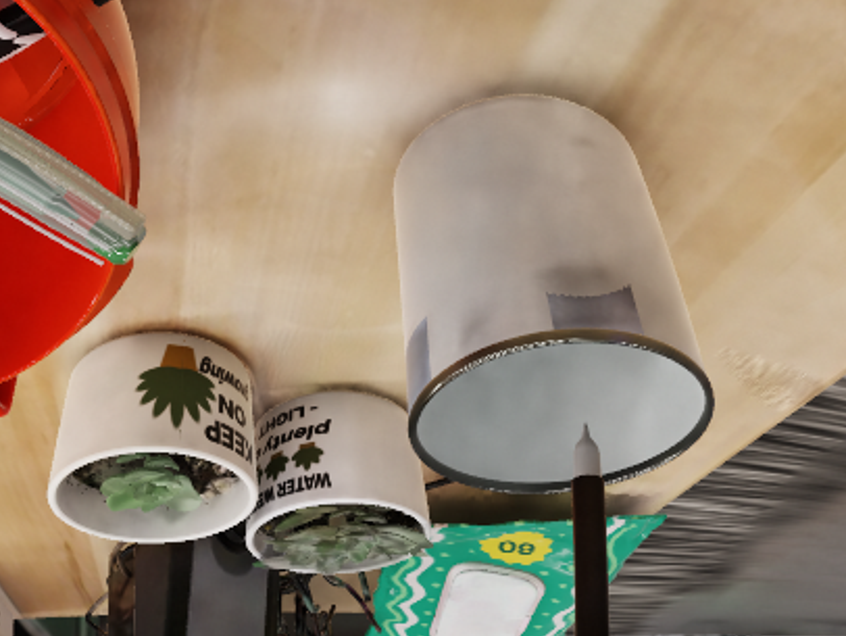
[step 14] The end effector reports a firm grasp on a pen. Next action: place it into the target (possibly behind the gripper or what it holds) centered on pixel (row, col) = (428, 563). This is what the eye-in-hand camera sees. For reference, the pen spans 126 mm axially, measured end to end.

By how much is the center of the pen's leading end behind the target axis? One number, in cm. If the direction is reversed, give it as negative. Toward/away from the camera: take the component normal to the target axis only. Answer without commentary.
-0.7
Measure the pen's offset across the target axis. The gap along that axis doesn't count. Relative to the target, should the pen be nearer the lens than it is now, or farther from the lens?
Farther
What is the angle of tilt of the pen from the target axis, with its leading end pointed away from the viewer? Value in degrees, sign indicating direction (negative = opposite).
-1.4
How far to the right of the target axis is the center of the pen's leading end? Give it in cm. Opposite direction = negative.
0.5
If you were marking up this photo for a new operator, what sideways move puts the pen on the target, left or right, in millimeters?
Left, 5 mm
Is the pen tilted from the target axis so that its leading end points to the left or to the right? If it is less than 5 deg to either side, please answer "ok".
right
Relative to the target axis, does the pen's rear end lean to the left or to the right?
left
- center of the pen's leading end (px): [585, 423]
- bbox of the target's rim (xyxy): [416, 342, 706, 492]
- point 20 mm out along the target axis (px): [575, 502]
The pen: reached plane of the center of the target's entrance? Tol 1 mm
no
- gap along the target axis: 0.4 cm
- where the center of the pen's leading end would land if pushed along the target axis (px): [582, 410]
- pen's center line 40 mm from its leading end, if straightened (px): [611, 584]
